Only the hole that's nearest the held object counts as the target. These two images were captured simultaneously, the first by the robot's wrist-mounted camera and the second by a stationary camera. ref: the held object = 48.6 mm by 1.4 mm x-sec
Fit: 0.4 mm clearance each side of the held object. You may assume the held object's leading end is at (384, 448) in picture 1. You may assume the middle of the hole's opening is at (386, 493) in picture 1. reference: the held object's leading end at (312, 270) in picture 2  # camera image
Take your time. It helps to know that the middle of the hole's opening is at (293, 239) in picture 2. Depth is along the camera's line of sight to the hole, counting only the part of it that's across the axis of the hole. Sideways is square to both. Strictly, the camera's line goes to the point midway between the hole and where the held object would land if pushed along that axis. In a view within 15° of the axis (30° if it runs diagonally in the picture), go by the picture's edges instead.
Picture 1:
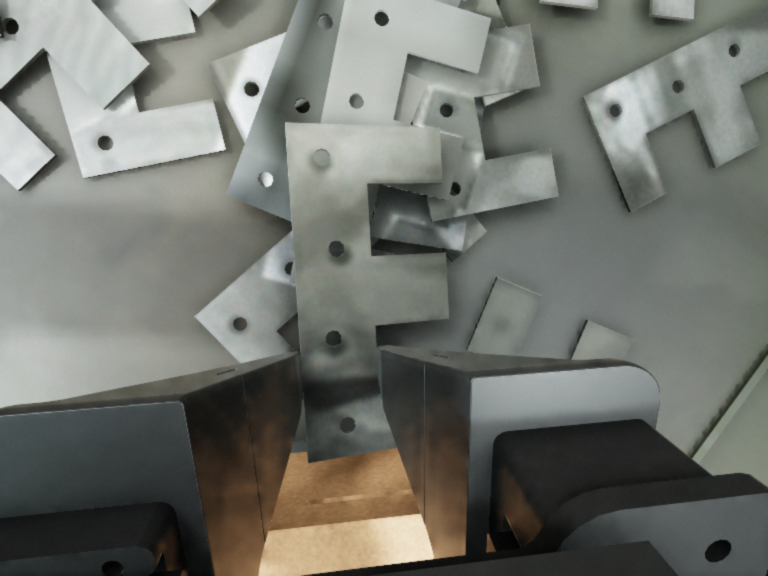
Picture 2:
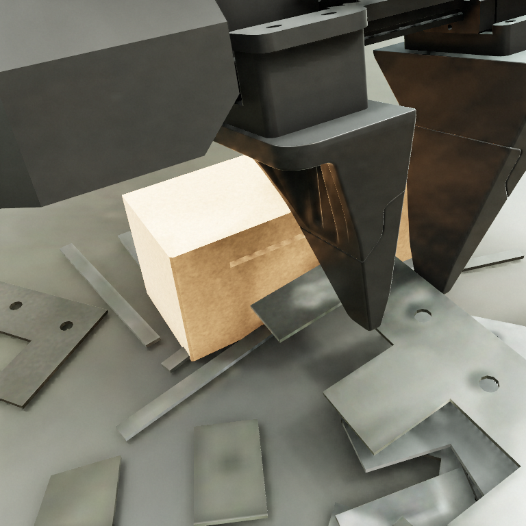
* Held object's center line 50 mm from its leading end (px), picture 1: (375, 293)
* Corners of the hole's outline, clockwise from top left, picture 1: (306, 500), (463, 483), (465, 487), (305, 504)
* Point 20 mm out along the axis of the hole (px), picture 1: (383, 431)
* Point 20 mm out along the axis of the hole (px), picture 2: (328, 269)
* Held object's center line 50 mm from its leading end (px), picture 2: (415, 370)
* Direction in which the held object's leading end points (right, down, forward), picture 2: [-0.51, -0.54, 0.67]
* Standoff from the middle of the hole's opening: 12 mm
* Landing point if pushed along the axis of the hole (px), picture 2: (293, 253)
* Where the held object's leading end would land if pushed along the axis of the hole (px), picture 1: (386, 483)
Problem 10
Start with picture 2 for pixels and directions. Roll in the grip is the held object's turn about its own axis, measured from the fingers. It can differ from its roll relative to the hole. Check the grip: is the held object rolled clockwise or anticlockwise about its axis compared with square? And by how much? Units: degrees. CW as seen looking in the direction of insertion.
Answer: Anticlockwise, 9 degrees
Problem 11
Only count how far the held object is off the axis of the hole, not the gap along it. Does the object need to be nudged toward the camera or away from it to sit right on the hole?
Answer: Toward it
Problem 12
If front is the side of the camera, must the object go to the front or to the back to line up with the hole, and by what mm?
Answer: To the front, 5 mm.
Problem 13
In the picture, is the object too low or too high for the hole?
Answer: It's too low in the picture.
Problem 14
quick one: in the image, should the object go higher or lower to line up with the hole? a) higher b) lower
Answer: a
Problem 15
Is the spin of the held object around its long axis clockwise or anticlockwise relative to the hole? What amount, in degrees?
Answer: Anticlockwise, 9 degrees
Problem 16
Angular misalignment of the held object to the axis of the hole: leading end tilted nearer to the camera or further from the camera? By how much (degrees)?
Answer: Nearer, 2 degrees
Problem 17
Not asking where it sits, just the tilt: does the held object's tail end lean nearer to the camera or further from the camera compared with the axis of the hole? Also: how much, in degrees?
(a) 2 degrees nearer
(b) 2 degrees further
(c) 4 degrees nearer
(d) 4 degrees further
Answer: b
